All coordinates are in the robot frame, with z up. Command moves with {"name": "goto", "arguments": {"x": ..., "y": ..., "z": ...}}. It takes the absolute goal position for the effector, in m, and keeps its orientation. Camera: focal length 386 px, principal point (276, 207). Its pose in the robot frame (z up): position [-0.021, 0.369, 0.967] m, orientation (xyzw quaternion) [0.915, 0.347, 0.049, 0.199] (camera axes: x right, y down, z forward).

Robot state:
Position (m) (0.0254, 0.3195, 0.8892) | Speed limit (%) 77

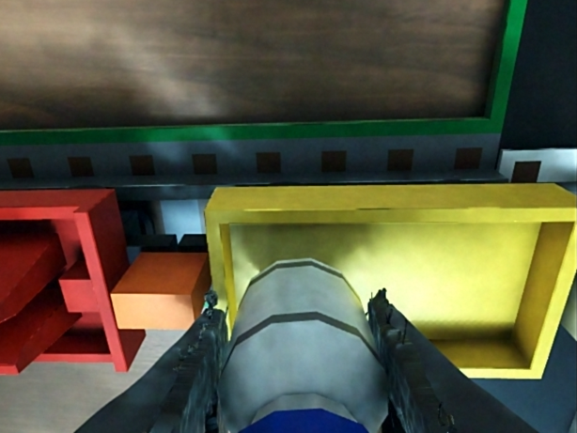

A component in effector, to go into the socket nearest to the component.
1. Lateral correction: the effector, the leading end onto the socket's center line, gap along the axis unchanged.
{"name": "goto", "arguments": {"x": 0.0424, "y": 0.3360, "z": 0.8892}}
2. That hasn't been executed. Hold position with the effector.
{"name": "goto", "arguments": {"x": 0.0254, "y": 0.3195, "z": 0.8892}}
